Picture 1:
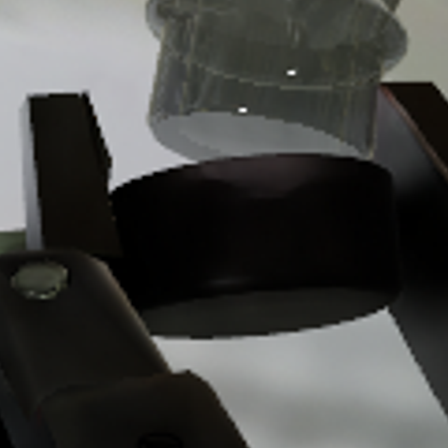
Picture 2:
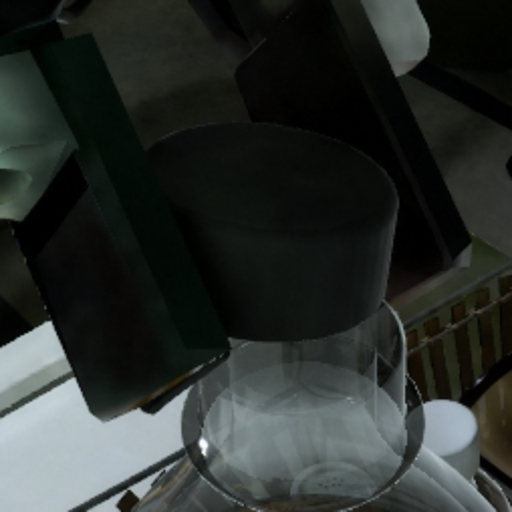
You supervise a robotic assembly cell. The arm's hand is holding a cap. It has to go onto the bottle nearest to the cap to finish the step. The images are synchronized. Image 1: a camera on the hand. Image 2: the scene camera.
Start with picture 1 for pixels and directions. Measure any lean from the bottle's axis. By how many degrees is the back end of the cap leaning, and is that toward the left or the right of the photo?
15°, toward the right.
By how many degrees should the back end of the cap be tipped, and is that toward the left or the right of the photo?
15°, toward the left.
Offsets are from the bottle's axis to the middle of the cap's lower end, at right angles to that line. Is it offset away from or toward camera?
Toward
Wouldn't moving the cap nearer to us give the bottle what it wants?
No
